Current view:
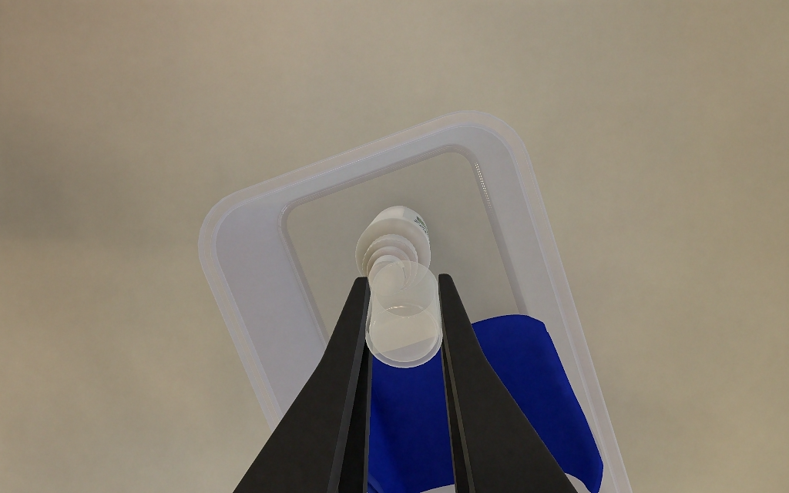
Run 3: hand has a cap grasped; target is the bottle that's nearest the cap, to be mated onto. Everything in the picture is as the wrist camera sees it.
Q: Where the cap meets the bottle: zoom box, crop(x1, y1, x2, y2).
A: crop(340, 200, 500, 360)
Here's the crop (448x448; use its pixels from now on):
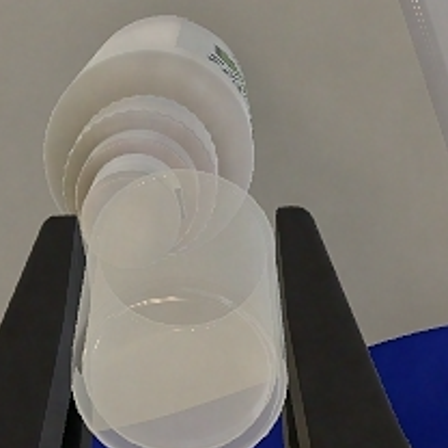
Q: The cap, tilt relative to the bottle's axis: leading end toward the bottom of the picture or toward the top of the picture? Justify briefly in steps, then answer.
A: Leading end at (182, 251)
20 mm back along its center line: (179, 347)
If it were straight, that would be at (176, 303)
The difference has a component of 45.9 px toward the bottom of the picture
At about 9.56 px/mm, that's 45.9 / 9.56 = 4.8 mm
Its tail end leans asin(4.8 / 20) = 14° that way, so its leading end points toward the top of the picture
Answer: Up
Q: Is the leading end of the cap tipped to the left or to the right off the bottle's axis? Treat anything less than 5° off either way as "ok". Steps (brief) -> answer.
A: Leading end at (182, 251)
20 mm back along its center line: (179, 347)
If it were straight, that would be at (176, 303)
The difference has a component of 3.0 px to the right
At about 9.9 px/mm, that's 3.0 / 9.9 = 0.3 mm
Its tail end leans asin(0.3 / 20) = 1° that way, so its leading end points to the left
Answer: ok
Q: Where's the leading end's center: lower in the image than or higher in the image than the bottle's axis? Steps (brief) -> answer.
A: Leading end at (182, 251), bottle at (130, 221)
Gap along the axis ≈ 24.7 mm
Pushed straight on, it lands at (187, 203)
Its miss has a component of 18.5 px toward the top of the picture
Scale that way ≈ 7.28 px/mm
Offset = 18.5 / 7.28 = 2.5 mm
Answer: Higher
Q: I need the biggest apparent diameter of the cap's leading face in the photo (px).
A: 187 px
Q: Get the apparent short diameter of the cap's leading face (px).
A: 164 px
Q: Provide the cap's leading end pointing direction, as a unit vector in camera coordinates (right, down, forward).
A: [0.03, -0.40, 0.92]
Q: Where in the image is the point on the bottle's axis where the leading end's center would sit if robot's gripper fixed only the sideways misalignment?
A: (115, 272)
